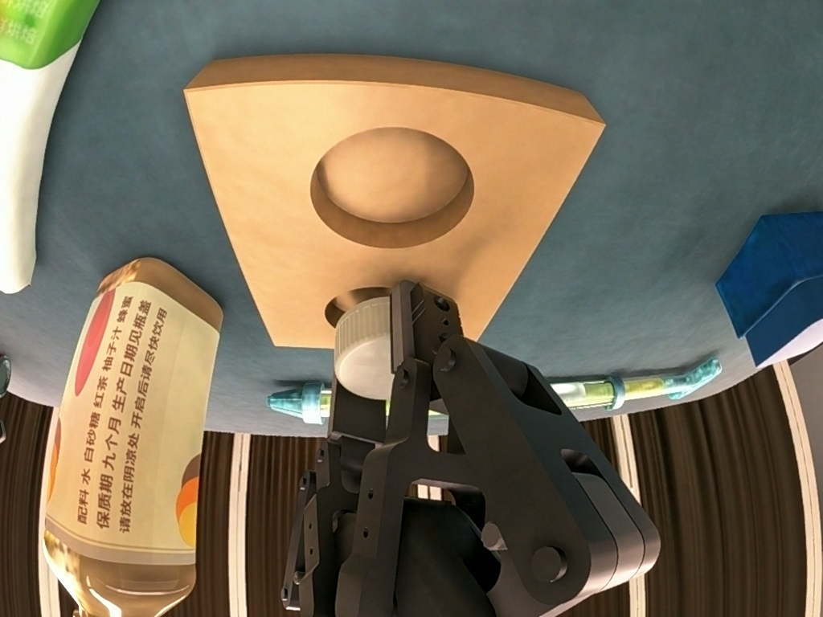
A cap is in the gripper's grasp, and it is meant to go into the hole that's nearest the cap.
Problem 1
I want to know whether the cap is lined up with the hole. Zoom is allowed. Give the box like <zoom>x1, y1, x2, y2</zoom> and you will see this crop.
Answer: <zoom>280, 220, 540, 480</zoom>
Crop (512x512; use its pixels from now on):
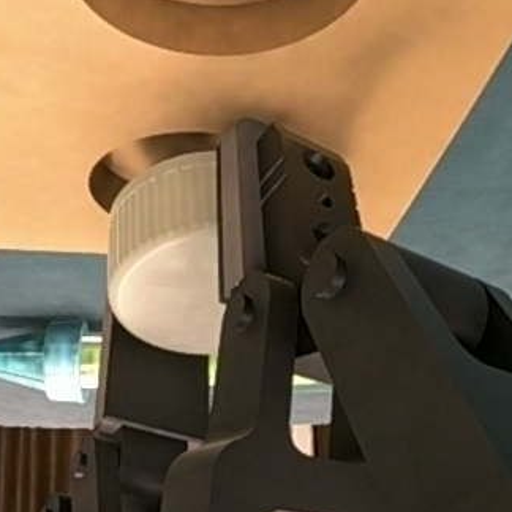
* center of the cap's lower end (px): [211, 225]
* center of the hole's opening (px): [193, 190]
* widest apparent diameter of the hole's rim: 209 px
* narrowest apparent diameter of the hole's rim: 104 px
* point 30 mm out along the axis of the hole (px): [192, 328]
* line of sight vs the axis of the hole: 60.9°
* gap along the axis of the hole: 9 mm
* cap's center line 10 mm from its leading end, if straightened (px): [211, 271]
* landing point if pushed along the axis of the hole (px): [211, 187]

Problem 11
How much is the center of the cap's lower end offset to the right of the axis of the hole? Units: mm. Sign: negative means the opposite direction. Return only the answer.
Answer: 4

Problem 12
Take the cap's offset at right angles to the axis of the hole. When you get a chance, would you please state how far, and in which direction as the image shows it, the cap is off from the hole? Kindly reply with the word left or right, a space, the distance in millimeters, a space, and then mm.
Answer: right 4 mm

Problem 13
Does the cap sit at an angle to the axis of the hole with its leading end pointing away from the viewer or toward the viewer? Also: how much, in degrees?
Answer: away, 15.0°

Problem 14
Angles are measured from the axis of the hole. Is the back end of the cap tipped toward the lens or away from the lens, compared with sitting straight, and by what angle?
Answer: Toward the lens, 15.0°

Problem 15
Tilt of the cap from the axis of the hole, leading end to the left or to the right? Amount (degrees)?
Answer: left, 3.4°

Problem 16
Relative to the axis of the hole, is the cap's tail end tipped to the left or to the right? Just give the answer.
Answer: right

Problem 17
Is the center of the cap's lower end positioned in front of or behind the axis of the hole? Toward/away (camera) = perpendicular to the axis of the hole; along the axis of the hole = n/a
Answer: in front

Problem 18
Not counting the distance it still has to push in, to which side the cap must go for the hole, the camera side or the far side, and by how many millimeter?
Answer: To the far side, 1 mm.
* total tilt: 15.3°
